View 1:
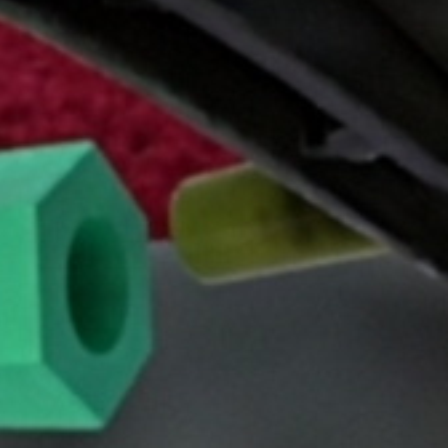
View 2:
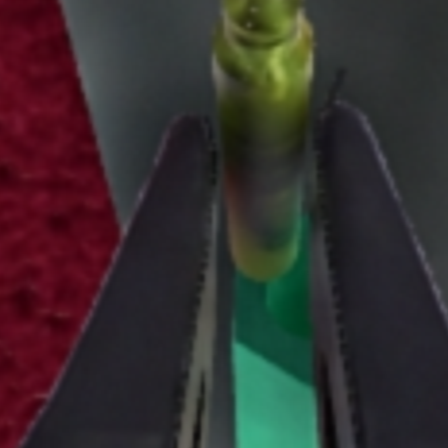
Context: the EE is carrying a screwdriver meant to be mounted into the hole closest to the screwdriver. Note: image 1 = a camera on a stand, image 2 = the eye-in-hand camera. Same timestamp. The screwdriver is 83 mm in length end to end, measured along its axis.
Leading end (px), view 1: (198, 231)
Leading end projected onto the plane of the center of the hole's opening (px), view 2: (265, 277)
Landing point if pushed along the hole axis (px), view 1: (123, 236)
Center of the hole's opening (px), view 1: (98, 284)
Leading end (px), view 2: (264, 245)

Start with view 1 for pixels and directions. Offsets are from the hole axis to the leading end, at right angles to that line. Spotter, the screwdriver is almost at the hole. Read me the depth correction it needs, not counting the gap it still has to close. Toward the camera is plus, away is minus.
+4.7 mm

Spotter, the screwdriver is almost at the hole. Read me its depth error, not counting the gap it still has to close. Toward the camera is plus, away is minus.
-4.7 mm
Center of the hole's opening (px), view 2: (310, 294)
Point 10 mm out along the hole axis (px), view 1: (228, 277)
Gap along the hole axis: 6.2 mm

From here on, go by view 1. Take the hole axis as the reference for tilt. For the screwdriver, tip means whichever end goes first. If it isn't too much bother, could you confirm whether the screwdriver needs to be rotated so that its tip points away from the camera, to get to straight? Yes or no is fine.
No

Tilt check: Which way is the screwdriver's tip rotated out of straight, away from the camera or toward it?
The tip is rotated 12° away from the camera.
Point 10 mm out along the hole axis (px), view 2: (311, 241)
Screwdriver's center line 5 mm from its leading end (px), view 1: (256, 218)

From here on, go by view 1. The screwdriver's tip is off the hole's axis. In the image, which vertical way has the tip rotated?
Down

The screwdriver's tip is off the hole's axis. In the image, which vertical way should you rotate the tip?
Up
